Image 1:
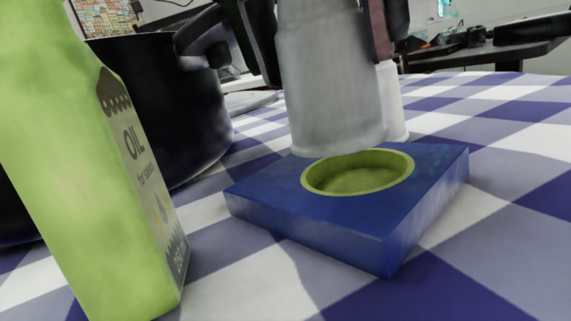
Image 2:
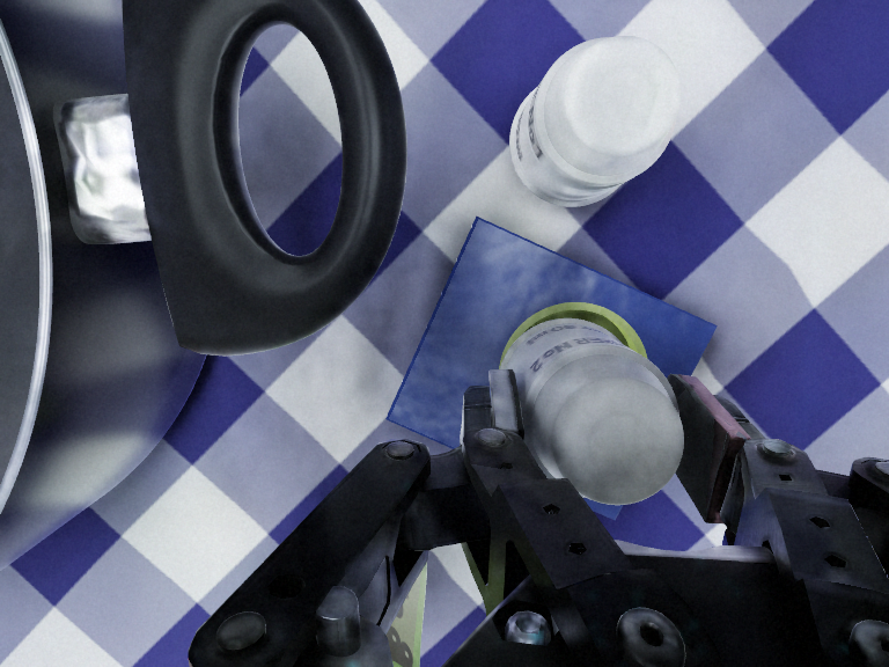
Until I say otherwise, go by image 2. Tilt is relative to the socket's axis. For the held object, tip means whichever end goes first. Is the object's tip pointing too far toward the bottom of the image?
Yes

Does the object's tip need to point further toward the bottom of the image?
No

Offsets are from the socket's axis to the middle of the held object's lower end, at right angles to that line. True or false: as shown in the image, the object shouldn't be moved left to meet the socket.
True
